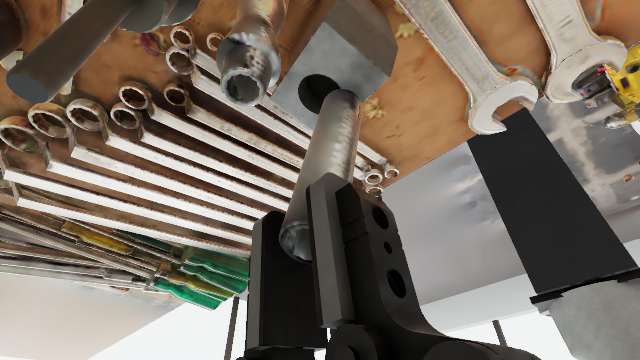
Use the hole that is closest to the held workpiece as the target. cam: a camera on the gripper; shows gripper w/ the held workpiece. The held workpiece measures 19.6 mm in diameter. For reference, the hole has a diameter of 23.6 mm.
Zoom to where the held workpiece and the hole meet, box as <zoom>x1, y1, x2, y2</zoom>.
<zoom>240, 20, 450, 230</zoom>
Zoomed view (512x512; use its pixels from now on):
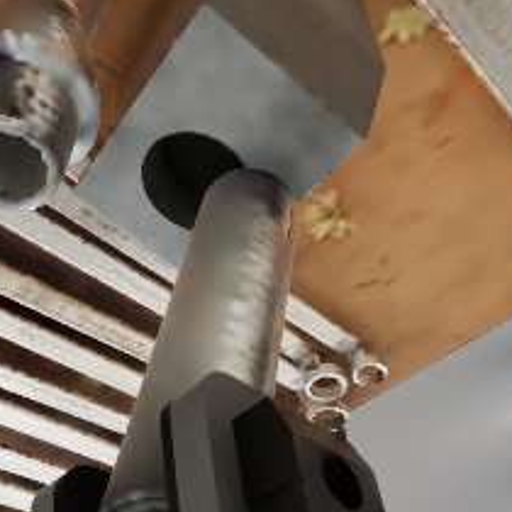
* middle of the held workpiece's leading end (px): [249, 215]
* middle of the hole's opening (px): [195, 184]
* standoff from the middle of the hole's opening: 3 mm
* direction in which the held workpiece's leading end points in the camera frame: [0.16, -0.61, 0.78]

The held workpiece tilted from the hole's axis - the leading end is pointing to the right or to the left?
left
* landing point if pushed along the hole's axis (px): [253, 205]

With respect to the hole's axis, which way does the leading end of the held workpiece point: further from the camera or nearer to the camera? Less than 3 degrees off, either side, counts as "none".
further
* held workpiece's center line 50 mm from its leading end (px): [216, 358]

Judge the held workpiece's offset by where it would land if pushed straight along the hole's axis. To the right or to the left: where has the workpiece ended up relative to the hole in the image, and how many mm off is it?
To the right, 12 mm

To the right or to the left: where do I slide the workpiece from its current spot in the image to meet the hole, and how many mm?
To the left, 12 mm
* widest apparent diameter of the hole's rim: 117 px
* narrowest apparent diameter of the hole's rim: 94 px
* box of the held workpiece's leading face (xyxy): [201, 168, 298, 258]
